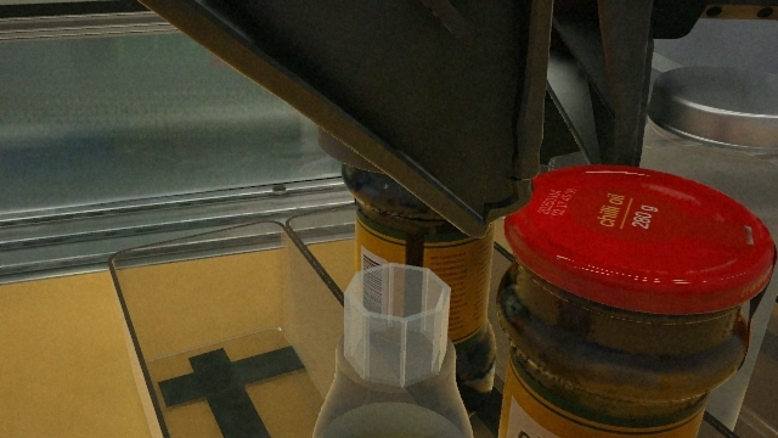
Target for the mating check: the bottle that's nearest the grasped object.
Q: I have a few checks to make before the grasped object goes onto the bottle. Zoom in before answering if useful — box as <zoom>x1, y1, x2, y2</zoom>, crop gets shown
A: <zoom>260, 70, 550, 360</zoom>
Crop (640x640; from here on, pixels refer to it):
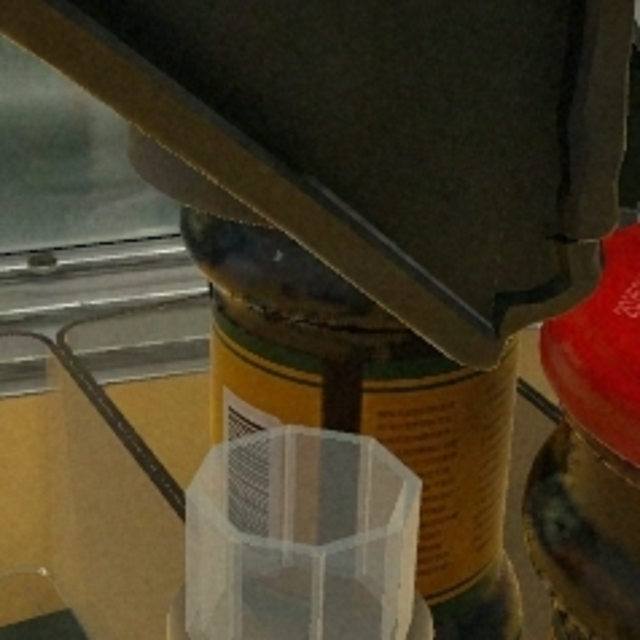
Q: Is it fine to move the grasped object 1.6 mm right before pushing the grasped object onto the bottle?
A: Not yet. Tilt the grasped object's top 4° left, pivoting on its leading end. Then make that move, and slide it straight on.
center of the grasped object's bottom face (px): (294, 164)
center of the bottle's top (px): (304, 486)
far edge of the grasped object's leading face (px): (296, 108)
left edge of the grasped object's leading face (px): (126, 149)
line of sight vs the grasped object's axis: 69°
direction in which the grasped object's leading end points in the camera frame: [-0.09, 0.89, 0.45]
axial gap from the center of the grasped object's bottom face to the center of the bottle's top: 31.2 mm
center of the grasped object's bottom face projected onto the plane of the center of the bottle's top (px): (286, 489)
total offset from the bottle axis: 1.7 mm
